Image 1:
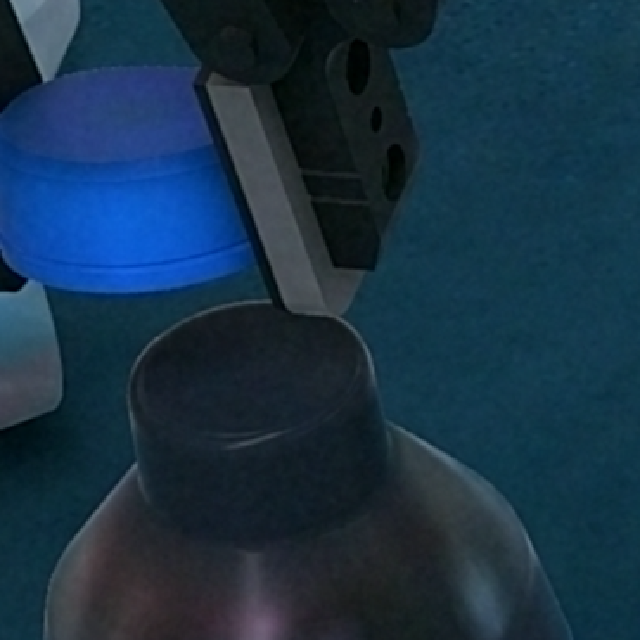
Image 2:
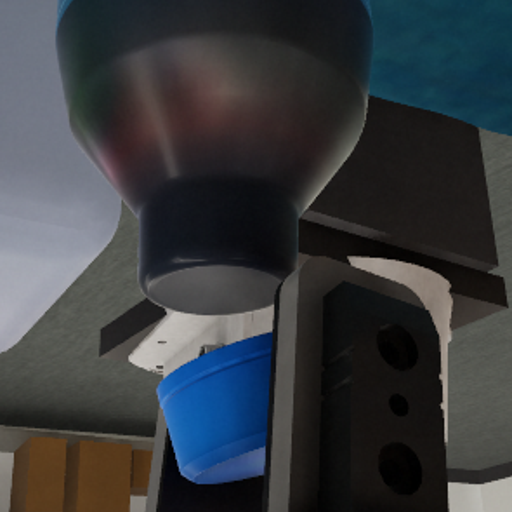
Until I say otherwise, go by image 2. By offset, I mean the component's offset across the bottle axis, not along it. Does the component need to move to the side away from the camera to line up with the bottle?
Yes

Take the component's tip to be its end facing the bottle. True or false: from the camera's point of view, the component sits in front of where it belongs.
True

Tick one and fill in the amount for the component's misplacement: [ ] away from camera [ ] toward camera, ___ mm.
Toward camera, 8 mm

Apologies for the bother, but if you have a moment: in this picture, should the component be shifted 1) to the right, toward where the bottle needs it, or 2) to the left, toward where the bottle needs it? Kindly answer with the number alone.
2

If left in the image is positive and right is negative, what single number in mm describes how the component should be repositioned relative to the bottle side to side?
+7 mm

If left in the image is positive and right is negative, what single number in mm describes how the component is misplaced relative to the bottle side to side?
-7 mm

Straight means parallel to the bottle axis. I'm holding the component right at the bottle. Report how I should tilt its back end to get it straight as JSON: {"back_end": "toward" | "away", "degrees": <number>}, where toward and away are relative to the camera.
{"back_end": "toward", "degrees": 3}

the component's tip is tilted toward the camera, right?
yes

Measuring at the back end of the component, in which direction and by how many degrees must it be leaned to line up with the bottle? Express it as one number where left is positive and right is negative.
+13°
